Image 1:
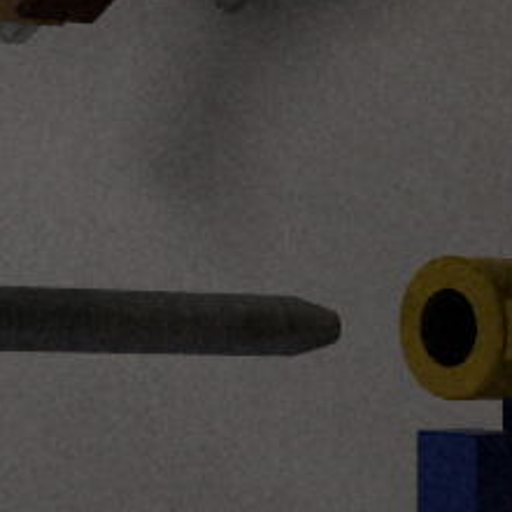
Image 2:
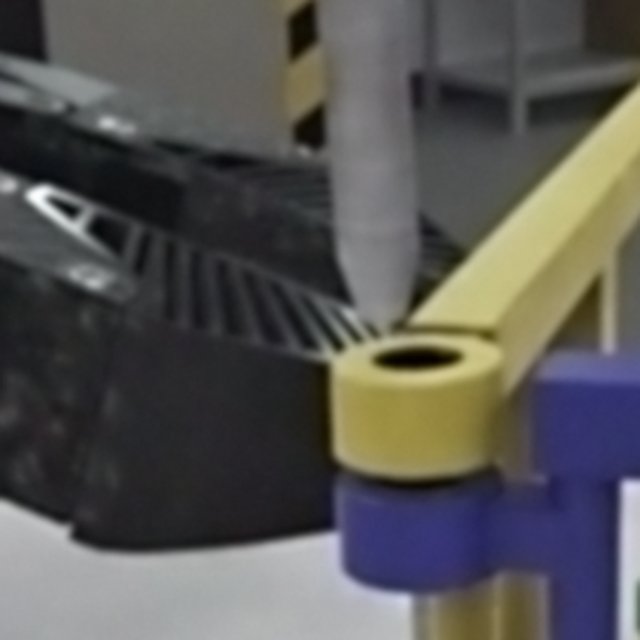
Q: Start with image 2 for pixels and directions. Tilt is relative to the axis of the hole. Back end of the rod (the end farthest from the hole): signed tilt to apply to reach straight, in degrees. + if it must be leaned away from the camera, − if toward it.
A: 4.7°
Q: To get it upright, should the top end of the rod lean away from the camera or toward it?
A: away
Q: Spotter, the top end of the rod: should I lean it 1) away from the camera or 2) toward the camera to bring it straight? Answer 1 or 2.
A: 1
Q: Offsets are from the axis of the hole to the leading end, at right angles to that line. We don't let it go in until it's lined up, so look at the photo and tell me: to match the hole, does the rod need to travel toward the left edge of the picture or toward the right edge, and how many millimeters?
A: Toward the right edge, 2.6 mm
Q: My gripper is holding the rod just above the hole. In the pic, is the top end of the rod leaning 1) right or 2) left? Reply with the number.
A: 2
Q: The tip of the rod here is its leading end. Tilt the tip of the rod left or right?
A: Left
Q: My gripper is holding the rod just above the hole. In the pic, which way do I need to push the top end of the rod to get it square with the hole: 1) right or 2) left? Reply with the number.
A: 1
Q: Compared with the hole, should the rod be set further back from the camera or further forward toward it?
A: Further back
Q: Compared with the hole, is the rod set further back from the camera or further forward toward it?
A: Further forward
